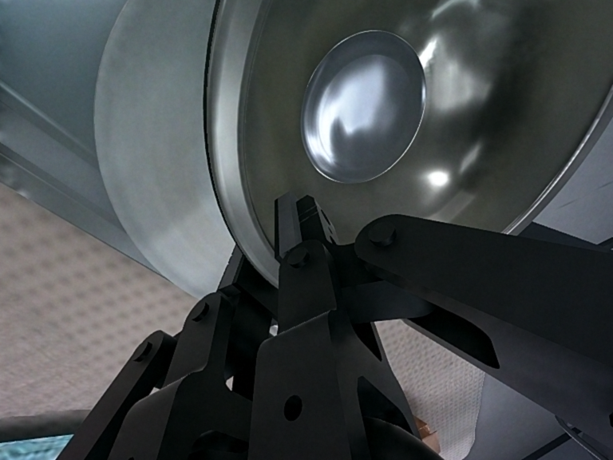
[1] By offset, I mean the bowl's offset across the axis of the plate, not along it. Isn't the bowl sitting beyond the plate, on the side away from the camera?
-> Yes
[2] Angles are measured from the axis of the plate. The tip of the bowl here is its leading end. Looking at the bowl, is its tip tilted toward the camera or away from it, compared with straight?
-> toward
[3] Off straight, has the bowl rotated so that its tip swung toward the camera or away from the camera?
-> Toward the camera
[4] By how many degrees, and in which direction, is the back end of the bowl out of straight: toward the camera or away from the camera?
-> 4°, away from the camera
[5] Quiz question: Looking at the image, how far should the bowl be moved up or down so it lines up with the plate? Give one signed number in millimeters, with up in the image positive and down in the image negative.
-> -31.6 mm
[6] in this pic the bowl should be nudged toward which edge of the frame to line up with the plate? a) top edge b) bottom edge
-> b
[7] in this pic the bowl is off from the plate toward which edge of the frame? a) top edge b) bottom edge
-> a
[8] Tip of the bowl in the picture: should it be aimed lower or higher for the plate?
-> lower
